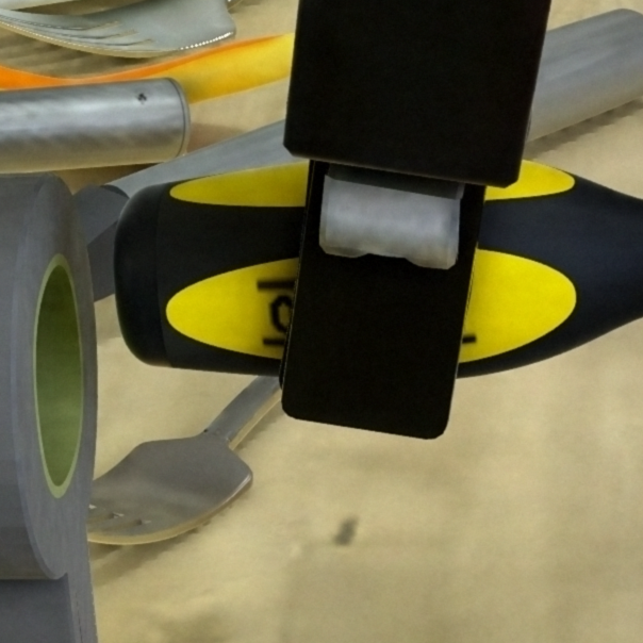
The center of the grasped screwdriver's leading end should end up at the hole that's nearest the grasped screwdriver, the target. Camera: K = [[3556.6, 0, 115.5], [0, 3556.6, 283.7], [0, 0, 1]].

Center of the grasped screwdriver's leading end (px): [118, 276]
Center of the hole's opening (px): [59, 375]
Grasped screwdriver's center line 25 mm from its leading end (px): [308, 269]
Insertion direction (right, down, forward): [-0.98, 0.02, 0.19]
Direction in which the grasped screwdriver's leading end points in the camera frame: [-0.98, 0.04, 0.19]
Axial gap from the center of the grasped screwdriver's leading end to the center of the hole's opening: 0.9 cm
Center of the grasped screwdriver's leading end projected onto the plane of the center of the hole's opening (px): [51, 278]
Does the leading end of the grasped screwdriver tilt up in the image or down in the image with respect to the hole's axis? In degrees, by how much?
1° down
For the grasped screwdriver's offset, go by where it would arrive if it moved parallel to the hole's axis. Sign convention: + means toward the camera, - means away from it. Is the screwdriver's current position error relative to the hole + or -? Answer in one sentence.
The error is +.
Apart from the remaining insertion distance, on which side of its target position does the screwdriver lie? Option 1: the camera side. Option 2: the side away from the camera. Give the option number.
1
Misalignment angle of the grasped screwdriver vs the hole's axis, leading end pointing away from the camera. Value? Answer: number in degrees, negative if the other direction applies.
0
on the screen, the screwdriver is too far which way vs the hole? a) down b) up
b
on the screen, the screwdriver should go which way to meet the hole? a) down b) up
a
